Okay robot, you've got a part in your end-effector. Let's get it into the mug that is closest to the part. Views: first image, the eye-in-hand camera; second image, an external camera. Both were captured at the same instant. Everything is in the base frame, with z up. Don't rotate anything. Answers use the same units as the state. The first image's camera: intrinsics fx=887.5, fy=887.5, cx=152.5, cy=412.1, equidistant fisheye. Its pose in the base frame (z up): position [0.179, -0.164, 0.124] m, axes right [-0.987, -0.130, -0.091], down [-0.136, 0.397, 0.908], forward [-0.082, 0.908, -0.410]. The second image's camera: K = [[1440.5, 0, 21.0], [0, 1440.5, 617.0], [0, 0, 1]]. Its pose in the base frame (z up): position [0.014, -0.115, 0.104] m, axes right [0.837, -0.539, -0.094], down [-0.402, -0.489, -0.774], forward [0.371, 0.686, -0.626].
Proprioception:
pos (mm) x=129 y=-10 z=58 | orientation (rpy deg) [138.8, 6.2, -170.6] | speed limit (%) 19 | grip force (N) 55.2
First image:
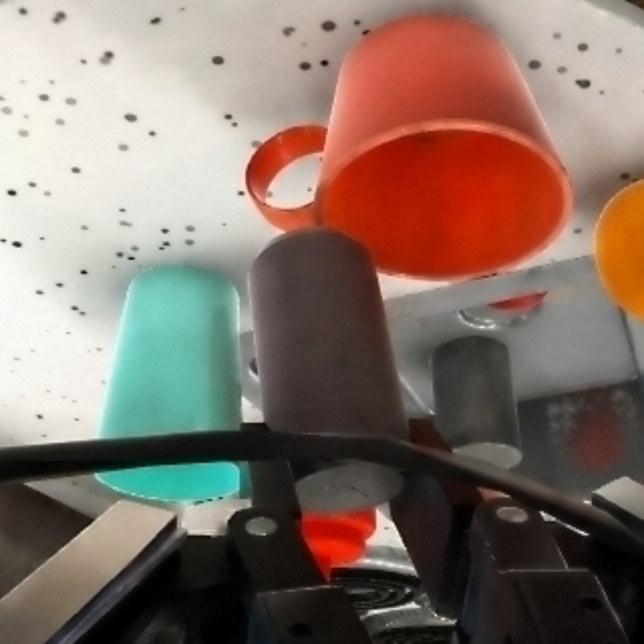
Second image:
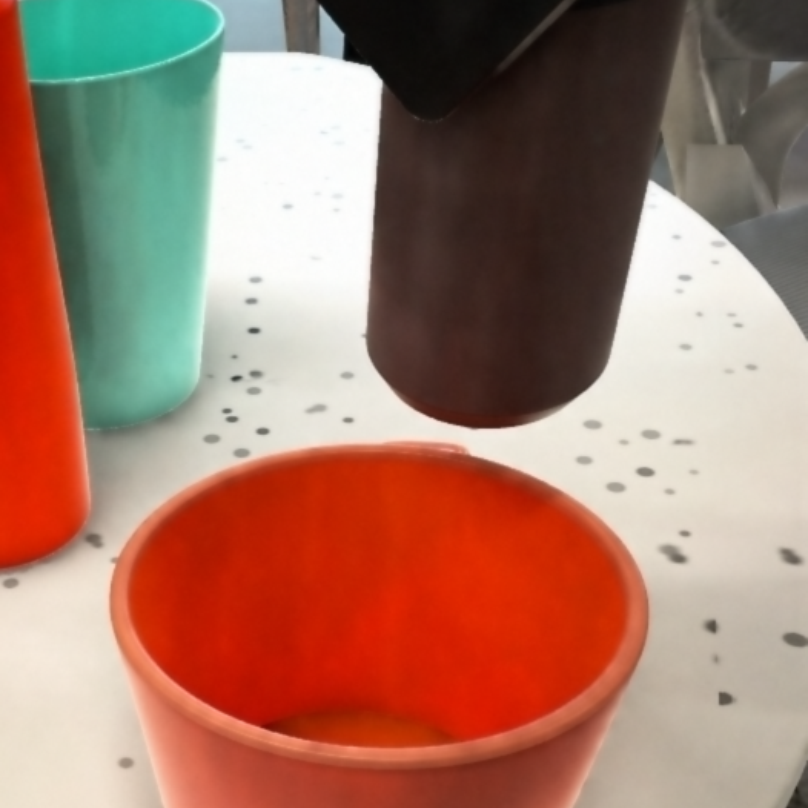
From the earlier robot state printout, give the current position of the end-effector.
x=129 y=-10 z=58
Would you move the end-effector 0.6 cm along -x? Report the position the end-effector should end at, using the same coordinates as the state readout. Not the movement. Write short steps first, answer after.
Now at x=129 y=-10 z=58
Move by x=-6 y=0 z=0
x: 129 - 6 = 123
y: -10 + 0 = -10
z: 58 + 0 = 58
So: x=123 y=-10 z=58
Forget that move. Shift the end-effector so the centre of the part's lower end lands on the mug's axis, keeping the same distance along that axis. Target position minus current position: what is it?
x=-28 y=-11 z=0
